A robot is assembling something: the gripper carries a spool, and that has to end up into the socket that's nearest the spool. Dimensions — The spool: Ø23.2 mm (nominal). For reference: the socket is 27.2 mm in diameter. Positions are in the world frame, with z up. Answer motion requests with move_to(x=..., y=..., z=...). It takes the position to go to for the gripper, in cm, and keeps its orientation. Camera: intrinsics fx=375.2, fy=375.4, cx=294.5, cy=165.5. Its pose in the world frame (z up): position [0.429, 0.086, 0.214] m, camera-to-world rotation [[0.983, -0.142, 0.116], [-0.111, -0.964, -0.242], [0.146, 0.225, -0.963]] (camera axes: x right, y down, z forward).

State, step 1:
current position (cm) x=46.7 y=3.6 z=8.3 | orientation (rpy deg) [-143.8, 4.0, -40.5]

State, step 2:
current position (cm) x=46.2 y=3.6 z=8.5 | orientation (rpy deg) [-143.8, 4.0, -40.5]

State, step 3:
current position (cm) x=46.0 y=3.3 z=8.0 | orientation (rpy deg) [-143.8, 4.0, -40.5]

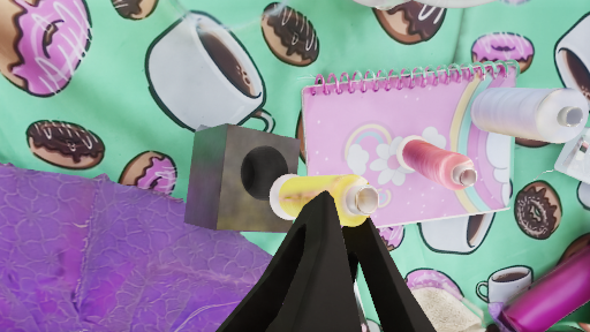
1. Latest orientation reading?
[-143.8, 4.0, -40.5]
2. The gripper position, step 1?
x=46.7 y=3.6 z=8.3
